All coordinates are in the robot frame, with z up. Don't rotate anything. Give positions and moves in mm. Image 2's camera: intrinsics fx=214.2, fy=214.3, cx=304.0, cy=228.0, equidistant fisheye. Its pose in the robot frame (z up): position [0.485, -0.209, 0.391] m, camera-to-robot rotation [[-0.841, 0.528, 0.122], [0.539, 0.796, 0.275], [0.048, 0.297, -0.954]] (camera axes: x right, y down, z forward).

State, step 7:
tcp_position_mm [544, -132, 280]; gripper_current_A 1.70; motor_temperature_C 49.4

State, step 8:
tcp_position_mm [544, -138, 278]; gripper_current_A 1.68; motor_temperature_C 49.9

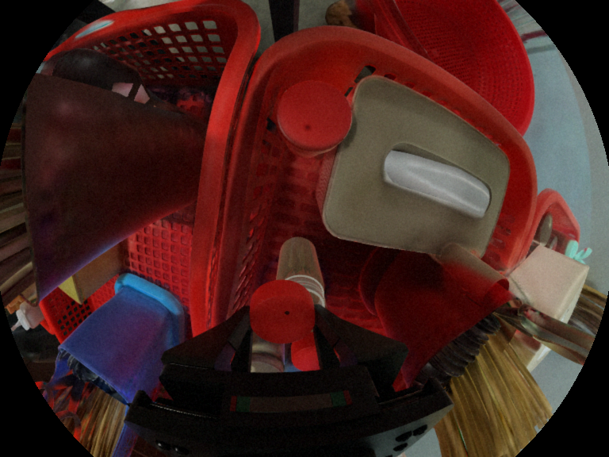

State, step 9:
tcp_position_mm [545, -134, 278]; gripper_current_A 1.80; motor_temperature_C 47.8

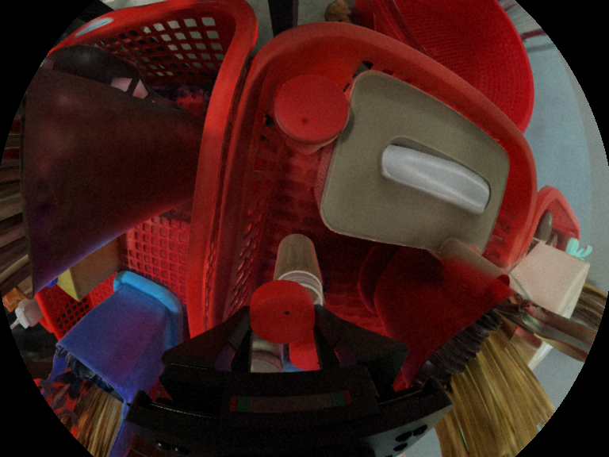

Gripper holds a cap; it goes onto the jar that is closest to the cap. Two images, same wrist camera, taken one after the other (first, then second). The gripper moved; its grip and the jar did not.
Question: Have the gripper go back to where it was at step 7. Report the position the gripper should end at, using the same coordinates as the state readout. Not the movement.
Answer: [544, -132, 280]
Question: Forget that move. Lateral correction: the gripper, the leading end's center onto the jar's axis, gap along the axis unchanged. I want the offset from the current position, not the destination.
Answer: [-9, 8, 0]
